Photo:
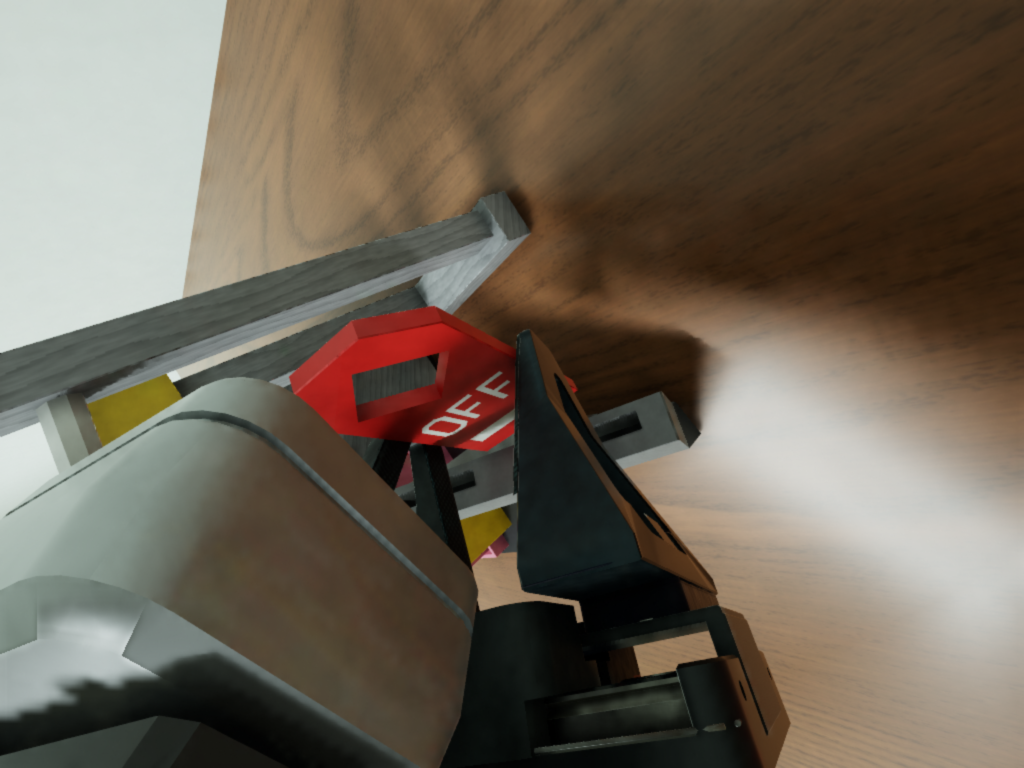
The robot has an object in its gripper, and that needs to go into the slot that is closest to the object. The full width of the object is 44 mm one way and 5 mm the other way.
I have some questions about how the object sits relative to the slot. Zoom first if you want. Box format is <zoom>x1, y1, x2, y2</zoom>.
<zoom>280, 110, 820, 650</zoom>
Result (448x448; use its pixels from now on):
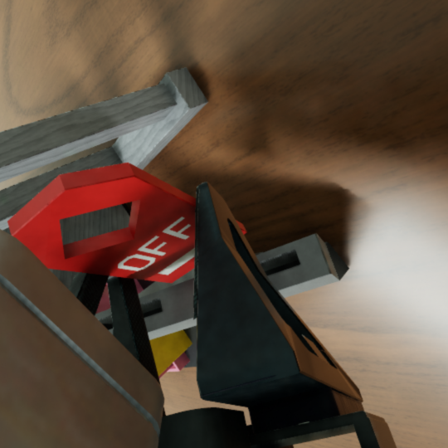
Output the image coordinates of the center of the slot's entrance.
[247, 274]
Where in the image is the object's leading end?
[205, 254]
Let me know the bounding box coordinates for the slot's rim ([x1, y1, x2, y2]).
[200, 249, 300, 297]
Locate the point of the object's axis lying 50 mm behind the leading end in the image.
[141, 236]
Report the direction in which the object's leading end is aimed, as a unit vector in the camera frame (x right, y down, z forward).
[0.47, 0.19, 0.86]
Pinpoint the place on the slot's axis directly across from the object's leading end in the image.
[245, 273]
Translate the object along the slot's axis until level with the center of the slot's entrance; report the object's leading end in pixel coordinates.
[208, 255]
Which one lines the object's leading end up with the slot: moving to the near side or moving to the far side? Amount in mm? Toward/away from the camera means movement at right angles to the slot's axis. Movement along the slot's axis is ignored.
near side, 21.3 mm
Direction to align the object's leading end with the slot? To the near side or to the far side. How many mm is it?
near side, 21.3 mm
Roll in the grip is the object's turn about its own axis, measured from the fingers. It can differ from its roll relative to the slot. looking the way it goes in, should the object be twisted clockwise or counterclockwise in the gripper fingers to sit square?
clockwise
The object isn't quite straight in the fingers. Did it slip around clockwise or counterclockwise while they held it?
It slipped around counterclockwise, 11 degrees.
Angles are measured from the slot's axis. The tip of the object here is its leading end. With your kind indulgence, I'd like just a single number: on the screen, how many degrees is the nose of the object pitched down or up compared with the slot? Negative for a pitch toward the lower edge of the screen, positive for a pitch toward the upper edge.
+3°
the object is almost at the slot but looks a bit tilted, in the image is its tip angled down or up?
its tip is angled up.
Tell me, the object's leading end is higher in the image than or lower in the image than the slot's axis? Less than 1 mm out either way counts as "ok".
higher
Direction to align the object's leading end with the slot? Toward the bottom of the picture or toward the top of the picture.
down
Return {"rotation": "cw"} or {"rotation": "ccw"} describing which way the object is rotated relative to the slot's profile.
{"rotation": "ccw"}
